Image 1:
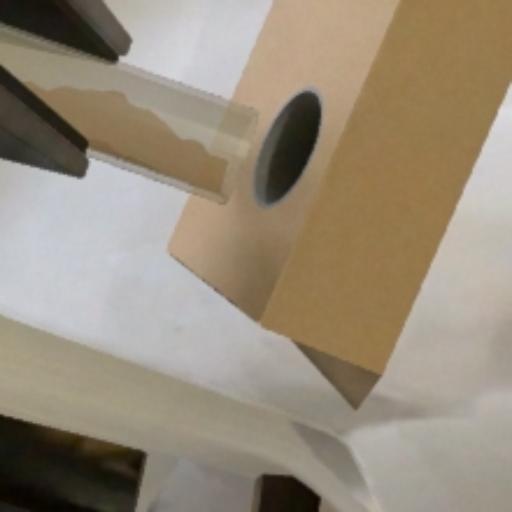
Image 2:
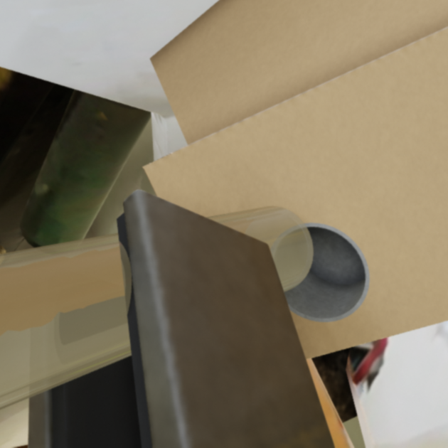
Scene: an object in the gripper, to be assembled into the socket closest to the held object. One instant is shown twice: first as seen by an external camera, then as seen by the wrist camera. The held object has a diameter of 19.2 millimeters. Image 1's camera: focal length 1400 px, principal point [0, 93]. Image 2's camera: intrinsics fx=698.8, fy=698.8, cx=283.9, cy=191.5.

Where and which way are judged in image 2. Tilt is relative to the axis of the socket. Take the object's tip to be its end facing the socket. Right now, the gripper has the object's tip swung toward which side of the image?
Right
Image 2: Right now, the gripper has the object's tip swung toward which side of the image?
Right
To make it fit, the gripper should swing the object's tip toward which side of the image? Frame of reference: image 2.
Left
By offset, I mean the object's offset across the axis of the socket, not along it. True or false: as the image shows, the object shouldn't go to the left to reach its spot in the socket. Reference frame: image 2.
True
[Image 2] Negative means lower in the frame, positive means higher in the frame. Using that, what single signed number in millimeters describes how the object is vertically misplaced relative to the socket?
+6 mm
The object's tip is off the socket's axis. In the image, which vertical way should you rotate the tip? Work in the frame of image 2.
Up
